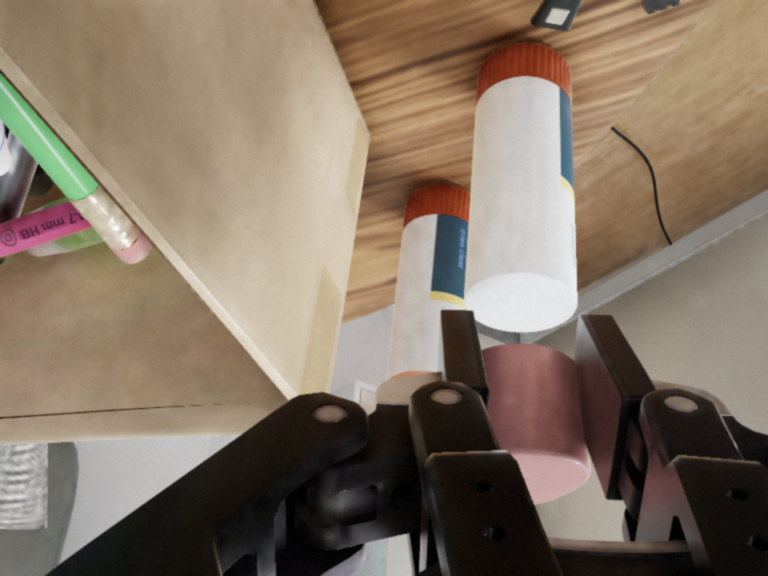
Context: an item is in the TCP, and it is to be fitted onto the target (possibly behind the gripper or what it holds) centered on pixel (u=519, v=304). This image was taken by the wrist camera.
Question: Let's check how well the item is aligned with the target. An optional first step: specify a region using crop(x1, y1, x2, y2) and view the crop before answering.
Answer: crop(340, 210, 680, 550)
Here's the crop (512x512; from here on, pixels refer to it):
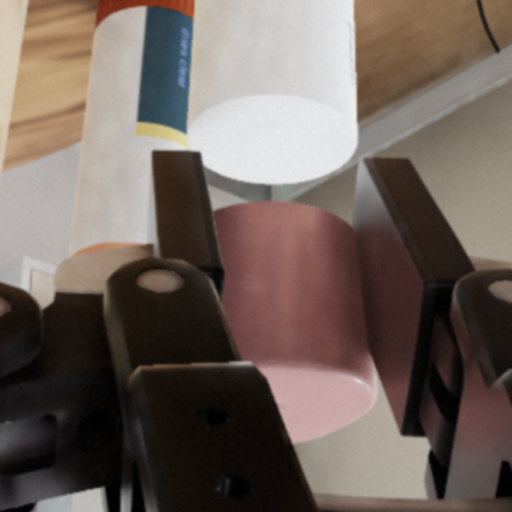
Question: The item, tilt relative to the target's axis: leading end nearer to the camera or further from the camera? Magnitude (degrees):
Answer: Further, 4.4°
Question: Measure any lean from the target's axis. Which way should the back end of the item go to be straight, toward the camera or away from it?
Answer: Away from the camera, by 4.4°.
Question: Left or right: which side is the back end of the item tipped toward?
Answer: Right
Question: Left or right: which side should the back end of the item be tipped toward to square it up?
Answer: Left
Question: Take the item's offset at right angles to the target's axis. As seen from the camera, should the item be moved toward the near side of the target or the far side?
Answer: far
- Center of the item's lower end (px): (267, 251)
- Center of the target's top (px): (270, 142)
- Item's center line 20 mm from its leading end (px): (271, 376)
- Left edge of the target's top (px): (185, 140)
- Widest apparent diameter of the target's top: 170 px
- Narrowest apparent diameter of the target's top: 90 px
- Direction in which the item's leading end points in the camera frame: [0.07, -0.79, 0.61]
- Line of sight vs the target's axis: 57.8°
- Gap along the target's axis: 20.9 mm
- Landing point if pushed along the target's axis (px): (269, 132)
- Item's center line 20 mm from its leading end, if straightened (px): (264, 380)
